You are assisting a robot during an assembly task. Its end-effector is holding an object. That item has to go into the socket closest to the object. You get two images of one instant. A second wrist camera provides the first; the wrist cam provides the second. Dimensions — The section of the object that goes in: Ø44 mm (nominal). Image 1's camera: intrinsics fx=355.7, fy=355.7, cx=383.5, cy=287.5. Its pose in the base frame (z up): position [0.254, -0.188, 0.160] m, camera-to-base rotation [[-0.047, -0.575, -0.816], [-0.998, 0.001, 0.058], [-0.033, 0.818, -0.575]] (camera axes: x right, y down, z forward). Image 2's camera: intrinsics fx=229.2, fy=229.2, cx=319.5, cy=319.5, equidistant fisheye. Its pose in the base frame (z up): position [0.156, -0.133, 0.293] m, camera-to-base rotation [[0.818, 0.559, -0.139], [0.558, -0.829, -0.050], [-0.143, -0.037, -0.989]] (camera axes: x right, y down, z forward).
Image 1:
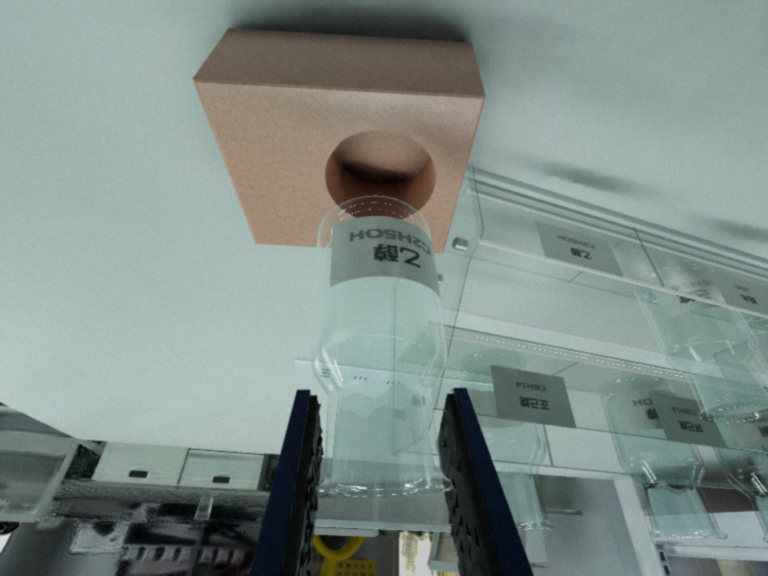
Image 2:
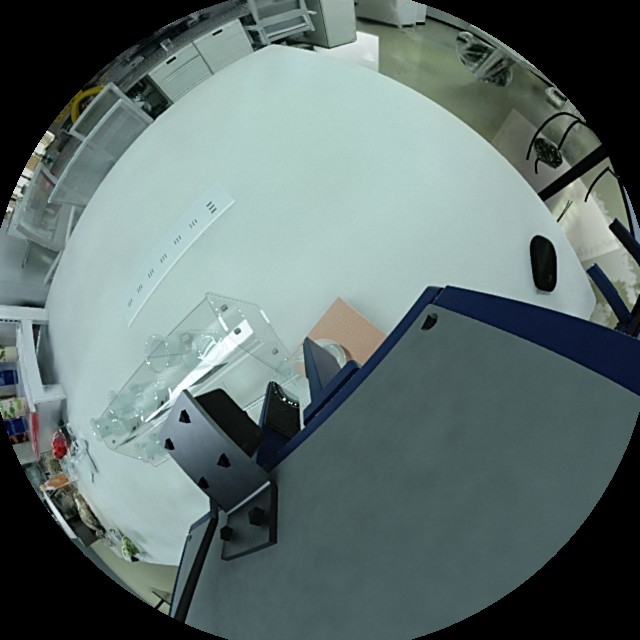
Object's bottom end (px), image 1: x=373, y=235
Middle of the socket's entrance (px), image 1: x=379, y=182
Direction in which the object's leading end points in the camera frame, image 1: [-0.04, -0.84, 0.53]
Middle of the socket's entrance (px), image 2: x=333, y=364
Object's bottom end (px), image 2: x=325, y=360
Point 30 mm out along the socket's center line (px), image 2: x=330, y=368
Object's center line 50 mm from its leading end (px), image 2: x=312, y=370
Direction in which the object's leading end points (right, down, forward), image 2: [0.23, 0.00, 0.97]
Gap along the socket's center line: 20.4 mm
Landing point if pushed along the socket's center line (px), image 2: x=327, y=357
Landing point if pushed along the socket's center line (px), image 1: x=376, y=200
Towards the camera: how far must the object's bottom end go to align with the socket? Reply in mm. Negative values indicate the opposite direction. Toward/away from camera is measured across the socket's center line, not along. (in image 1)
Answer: 9.8
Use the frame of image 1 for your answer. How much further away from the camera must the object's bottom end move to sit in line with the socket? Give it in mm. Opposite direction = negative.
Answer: -9.8
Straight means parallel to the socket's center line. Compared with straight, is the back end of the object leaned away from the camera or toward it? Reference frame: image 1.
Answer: Away from the camera
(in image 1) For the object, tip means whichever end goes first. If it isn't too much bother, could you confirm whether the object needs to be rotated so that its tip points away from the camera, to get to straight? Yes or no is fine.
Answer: Yes
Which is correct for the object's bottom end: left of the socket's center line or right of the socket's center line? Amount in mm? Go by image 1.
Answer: Left, 1.1 mm
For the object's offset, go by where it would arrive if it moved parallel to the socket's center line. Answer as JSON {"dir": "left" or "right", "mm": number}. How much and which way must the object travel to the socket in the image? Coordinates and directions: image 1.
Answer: {"dir": "right", "mm": 1.1}
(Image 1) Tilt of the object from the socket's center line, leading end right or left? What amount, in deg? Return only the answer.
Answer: Left, 4.6°
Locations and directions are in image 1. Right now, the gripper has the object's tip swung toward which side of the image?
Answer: Left
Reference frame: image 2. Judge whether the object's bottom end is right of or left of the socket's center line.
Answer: Left
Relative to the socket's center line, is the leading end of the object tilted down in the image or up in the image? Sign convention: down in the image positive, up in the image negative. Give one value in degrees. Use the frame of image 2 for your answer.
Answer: -1.8
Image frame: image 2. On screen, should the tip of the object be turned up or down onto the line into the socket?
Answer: down
